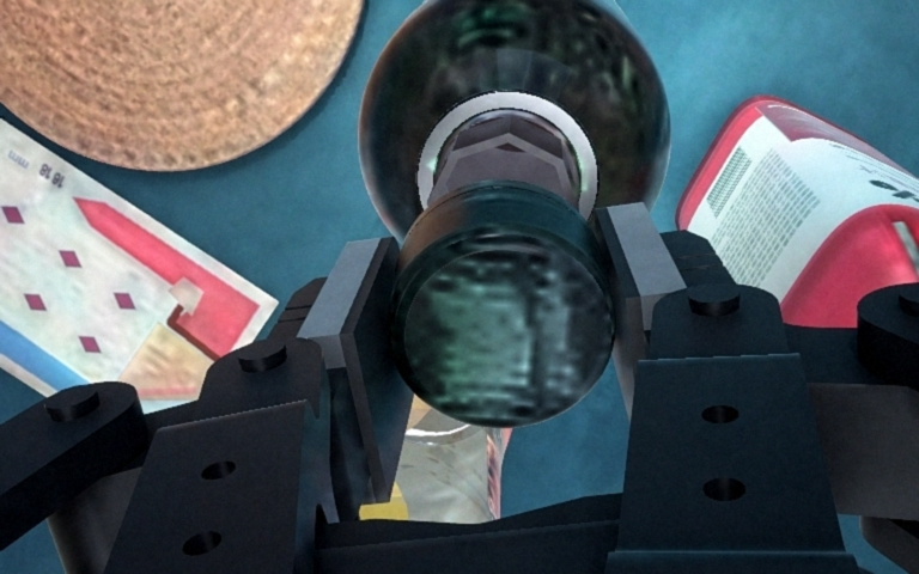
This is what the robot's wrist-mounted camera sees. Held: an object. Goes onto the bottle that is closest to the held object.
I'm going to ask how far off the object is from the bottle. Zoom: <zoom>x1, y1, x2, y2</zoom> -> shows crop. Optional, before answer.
<zoom>340, 80, 700, 440</zoom>
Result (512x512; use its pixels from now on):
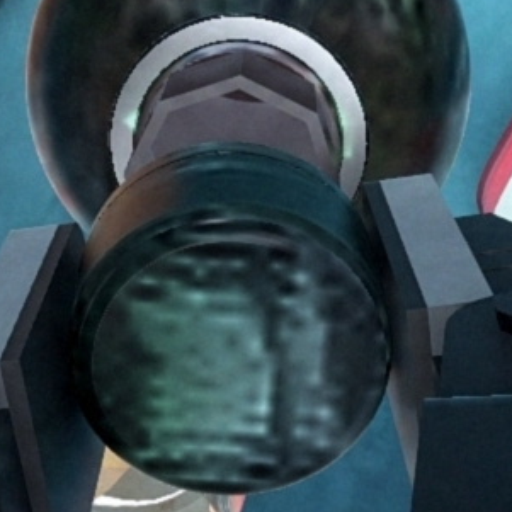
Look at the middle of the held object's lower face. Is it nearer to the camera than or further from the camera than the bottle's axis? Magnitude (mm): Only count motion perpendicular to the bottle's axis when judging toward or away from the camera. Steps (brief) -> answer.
Leading end at (227, 278), bottle at (231, 183)
Gap along the axis ≈ 17.9 mm
Pushed straight on, it lands at (234, 223)
Its miss has a component of 39.9 px further from the camera
Scale that way ≈ 8.61 px/mm
Offset = 39.9 / 8.61 = 4.6 mm
Final answer: 4.6 mm further
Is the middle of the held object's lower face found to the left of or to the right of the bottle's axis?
right
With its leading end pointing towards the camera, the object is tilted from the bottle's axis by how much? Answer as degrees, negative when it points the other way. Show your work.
If it were straight, the object would be seen about 20° from end-on
It's seen about 25° from end-on
Its tail end leans 25 - 20 = 5° further from the camera, so its leading end points nearer to the camera
Final answer: 5
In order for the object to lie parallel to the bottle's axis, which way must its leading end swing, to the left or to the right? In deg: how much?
3° right
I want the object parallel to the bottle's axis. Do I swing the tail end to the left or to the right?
left
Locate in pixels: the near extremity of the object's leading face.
(245, 140)
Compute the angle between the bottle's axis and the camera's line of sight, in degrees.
16
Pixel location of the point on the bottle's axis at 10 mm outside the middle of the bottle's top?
(227, 210)
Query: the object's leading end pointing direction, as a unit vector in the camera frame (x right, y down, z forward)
[0.03, -0.43, 0.90]
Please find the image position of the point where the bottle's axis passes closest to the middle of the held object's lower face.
(224, 233)
